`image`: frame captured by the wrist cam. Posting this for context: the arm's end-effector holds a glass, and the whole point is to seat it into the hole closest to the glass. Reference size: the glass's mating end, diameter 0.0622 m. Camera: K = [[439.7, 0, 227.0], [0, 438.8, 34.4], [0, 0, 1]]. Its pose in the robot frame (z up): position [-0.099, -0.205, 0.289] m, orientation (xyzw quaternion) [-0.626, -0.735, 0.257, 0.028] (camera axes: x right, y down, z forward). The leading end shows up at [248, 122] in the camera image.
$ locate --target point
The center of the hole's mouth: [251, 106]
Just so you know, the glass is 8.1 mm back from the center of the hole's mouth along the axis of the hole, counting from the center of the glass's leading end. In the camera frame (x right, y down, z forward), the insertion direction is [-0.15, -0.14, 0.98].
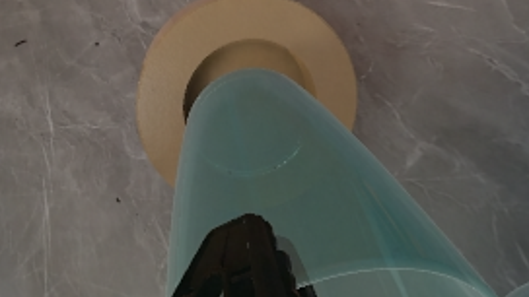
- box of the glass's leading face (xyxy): [187, 66, 308, 173]
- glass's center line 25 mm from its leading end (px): [260, 155]
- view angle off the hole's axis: 20.7°
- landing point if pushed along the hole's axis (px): [245, 117]
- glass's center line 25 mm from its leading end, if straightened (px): [261, 143]

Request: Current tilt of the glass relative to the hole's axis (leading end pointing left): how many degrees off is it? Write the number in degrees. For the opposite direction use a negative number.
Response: -0.5

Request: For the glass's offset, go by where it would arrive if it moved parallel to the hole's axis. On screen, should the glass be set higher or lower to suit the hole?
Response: higher

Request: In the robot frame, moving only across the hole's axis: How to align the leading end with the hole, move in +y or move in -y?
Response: +y

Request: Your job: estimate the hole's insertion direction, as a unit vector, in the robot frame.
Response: [-0.45, -0.49, -0.75]

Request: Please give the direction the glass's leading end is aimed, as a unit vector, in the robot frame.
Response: [-0.62, -0.48, -0.62]

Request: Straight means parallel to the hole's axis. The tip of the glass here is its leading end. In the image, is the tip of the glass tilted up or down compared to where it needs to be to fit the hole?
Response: up

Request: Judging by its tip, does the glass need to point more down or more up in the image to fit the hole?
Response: down

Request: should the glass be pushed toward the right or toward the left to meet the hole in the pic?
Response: toward the right

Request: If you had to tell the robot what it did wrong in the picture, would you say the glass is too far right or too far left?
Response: I'd say it's too far left.
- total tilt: 12.4°
